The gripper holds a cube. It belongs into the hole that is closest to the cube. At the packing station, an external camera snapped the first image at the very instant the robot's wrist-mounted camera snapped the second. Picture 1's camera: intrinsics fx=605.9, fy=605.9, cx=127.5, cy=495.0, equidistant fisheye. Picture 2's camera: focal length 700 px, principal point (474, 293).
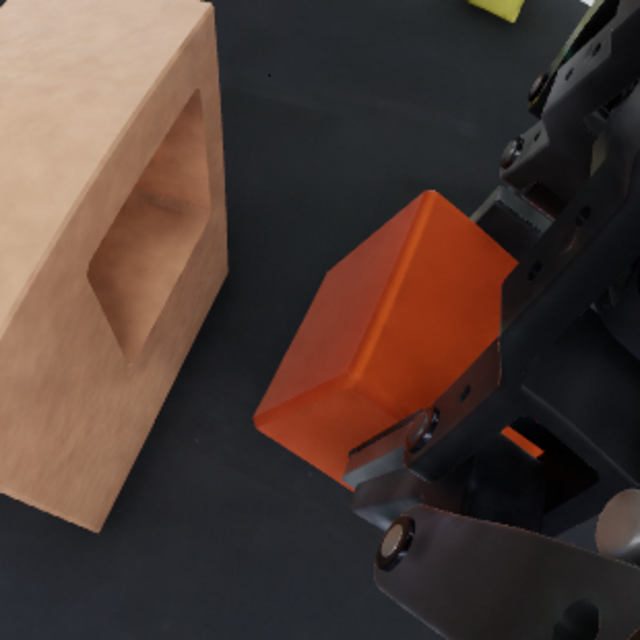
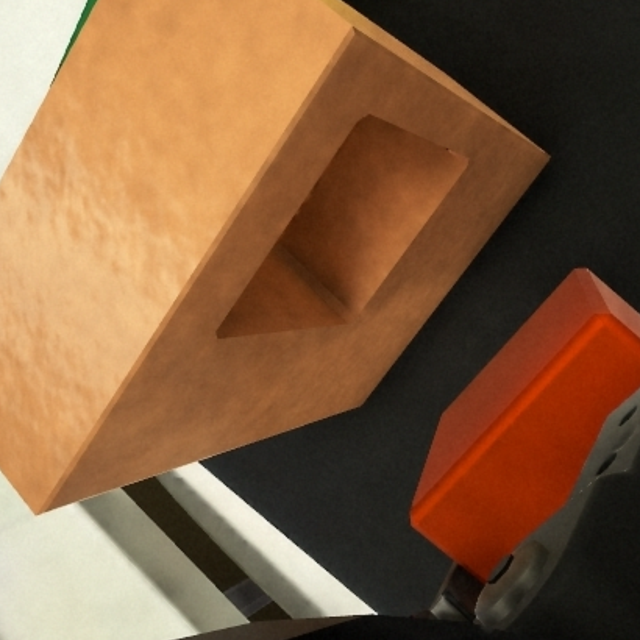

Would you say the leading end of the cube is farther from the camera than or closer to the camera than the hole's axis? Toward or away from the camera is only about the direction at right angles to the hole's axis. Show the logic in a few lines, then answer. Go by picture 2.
Picture 2: leading end at (502, 373), hole at (357, 238)
Picture 1: leading end at (335, 310), hole at (162, 236)
Let g be the gap along the axis, d the offset away from picture 2's camera, and s the offset downward in picture 2
s ≈ 0.2 mm
In picture 2 it looks 38.4 mm out along the axis: 0.91 g + 0.42 d = 38.4
In picture 1 it looks 1.8 mm across the axis (down is positive): 0.72 d + 0.69 s = 1.8
Solving: g = 41.1 mm, d = 2.3 mm
Final answer: Farther

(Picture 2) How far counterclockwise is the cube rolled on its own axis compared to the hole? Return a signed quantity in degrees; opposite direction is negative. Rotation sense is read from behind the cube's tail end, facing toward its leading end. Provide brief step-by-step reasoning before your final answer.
Across its leading end, its midline runs from (423, 460) to (587, 281)
Matched to the hole, that would run from (424, 457) to (588, 282)
So it's rolled about 3° clockwise
Final answer: -3

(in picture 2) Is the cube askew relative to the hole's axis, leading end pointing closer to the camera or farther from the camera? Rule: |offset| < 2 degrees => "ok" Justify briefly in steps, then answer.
If it were straight, the cube would be seen about 81° from end-on
It's seen about 100° from end-on
Its tail end leans 100 - 81 = 19° farther from the camera, so its leading end points closer to the camera
Final answer: Closer
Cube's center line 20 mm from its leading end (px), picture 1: (406, 362)
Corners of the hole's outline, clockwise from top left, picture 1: (199, 83), (211, 215), (130, 370), (84, 271)
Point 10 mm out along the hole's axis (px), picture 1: (203, 250)
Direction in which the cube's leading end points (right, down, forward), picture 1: [-0.86, -0.50, -0.11]
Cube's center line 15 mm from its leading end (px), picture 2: (560, 422)
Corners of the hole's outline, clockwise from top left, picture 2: (364, 111), (472, 159), (352, 323), (210, 339)
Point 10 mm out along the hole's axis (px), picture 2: (390, 269)
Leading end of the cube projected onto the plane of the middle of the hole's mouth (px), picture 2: (359, 242)
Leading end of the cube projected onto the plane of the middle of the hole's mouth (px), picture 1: (161, 244)

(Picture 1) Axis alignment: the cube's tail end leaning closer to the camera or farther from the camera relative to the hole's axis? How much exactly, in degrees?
15 degrees farther
